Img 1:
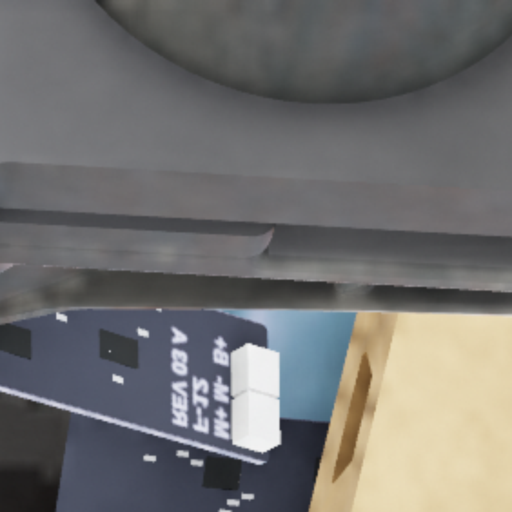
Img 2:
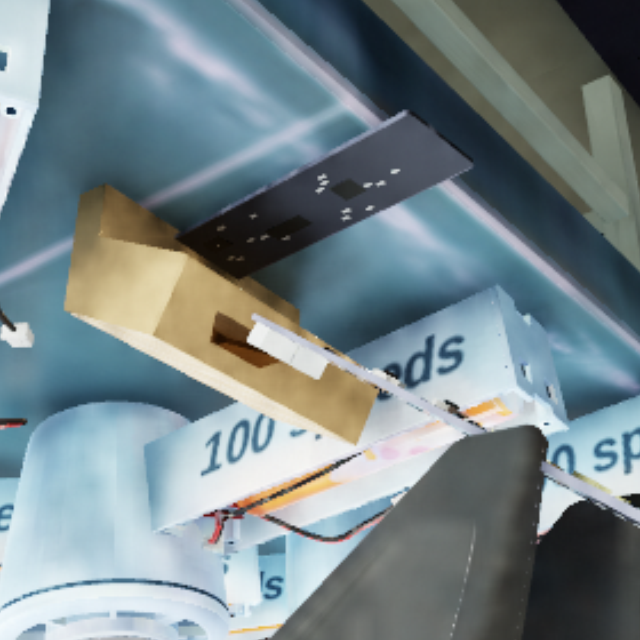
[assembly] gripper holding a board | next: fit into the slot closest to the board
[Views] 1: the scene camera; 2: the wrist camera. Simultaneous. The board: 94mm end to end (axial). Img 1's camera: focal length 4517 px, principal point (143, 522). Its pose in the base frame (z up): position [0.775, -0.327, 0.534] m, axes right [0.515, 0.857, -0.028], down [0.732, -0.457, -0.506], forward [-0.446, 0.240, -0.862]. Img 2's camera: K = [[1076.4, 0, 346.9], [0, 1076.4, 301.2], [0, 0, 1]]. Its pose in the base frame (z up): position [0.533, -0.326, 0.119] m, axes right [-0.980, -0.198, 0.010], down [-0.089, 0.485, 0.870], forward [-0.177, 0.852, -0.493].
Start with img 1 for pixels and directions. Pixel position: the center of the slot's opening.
(355, 411)
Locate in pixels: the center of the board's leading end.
(274, 390)
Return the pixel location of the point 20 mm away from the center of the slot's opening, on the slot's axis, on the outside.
(223, 349)
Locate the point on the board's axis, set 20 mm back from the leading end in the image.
(149, 353)
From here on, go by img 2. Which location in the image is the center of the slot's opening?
(249, 346)
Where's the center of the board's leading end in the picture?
(289, 349)
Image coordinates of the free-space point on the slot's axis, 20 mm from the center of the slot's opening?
(329, 367)
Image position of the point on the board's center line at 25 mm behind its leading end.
(362, 388)
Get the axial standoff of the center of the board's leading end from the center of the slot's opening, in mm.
11.3
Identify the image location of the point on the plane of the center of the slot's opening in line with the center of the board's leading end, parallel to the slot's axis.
(245, 337)
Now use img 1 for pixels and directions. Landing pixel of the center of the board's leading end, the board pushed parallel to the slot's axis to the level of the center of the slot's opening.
(349, 425)
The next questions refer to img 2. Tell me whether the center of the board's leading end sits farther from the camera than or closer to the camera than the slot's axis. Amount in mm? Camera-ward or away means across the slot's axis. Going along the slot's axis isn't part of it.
1.4 mm closer
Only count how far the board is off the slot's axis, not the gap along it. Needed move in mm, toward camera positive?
-1.4 mm
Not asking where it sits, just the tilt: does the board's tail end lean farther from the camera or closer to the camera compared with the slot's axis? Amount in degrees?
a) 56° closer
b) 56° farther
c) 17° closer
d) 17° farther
c
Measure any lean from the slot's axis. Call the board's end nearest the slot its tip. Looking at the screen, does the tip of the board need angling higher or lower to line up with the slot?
Lower
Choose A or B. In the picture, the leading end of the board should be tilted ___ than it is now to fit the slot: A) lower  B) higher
A
